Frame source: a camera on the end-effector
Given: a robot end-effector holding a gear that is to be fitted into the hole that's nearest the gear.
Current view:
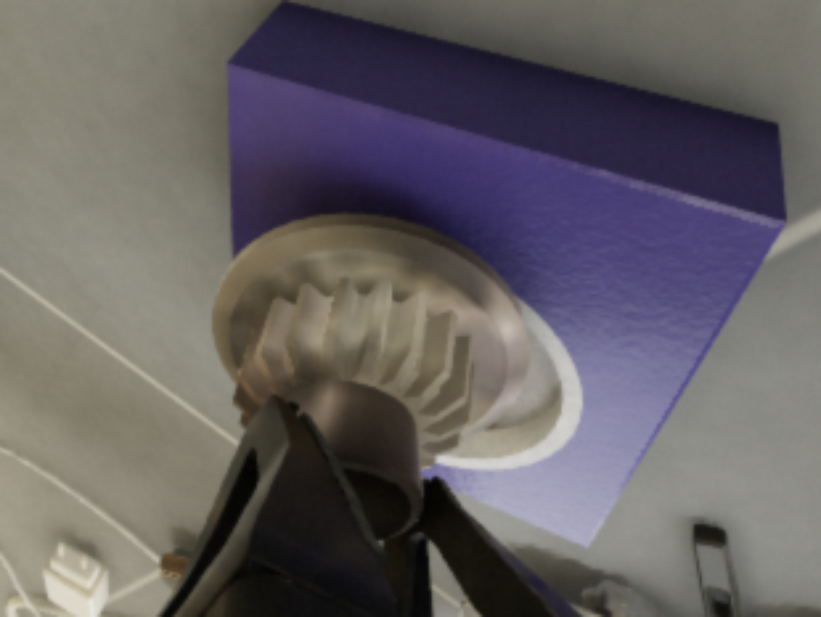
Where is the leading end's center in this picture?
(366, 332)
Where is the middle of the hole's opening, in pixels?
(414, 364)
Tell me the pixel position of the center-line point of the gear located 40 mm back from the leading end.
(347, 478)
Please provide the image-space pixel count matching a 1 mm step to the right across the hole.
3.7
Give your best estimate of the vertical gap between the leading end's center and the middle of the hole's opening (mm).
13.2 mm
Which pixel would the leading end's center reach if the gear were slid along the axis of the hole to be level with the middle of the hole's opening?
(382, 294)
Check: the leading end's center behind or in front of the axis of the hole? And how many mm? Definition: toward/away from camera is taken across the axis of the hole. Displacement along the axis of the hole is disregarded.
In front, 23.3 mm
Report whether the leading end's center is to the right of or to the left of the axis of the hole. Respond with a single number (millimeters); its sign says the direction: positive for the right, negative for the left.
-14.6
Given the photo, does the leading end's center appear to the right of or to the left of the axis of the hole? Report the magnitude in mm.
Left, 14.6 mm
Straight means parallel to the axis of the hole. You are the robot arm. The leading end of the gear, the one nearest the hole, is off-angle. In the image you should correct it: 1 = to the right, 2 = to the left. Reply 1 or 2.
1
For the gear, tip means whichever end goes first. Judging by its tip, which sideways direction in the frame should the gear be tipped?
Right
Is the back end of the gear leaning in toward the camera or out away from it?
toward
